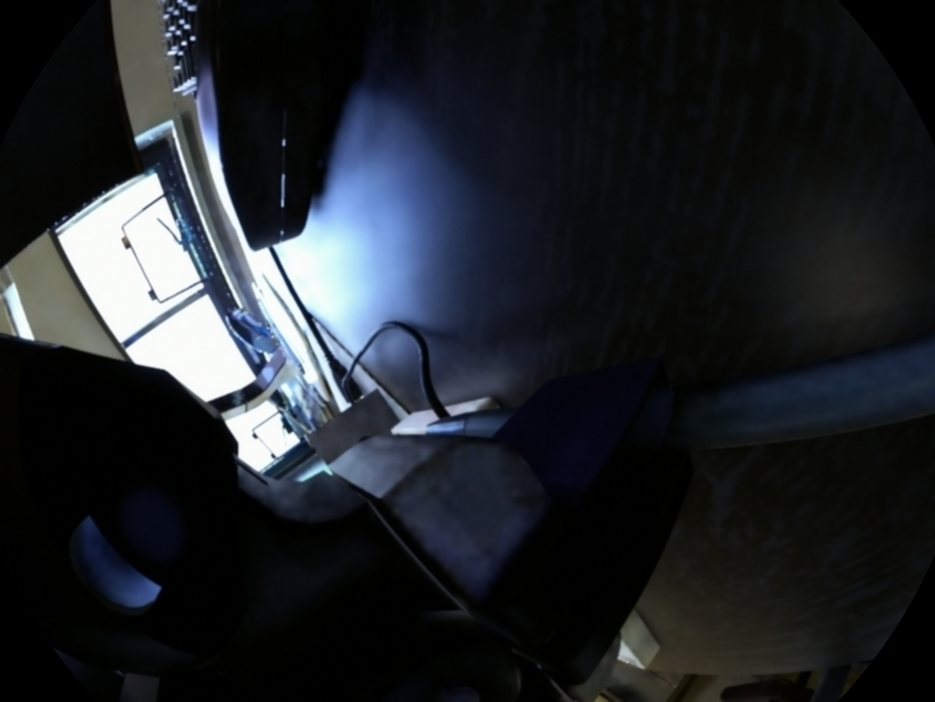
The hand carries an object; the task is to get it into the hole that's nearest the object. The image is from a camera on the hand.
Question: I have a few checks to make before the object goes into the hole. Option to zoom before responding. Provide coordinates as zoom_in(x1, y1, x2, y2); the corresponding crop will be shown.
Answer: zoom_in(350, 360, 570, 580)
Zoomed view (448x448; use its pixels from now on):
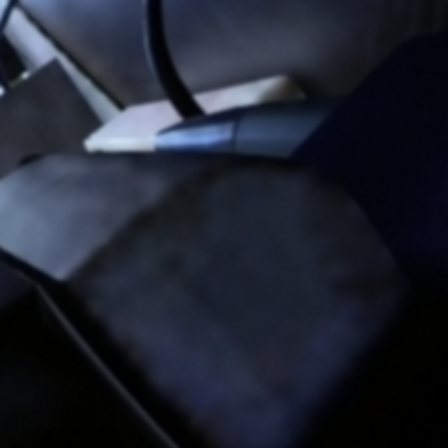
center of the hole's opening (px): (36, 173)
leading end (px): (166, 143)
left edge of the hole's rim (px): (17, 171)
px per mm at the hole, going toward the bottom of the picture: 3.0
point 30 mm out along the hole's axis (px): (49, 170)
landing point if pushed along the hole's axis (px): (35, 171)
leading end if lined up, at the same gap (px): (167, 146)
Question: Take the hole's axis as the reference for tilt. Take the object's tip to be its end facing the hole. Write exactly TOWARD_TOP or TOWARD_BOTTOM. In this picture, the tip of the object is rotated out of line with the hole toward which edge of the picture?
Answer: TOWARD_TOP
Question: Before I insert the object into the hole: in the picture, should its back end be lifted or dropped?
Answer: Lifted
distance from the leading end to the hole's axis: 0.5 mm
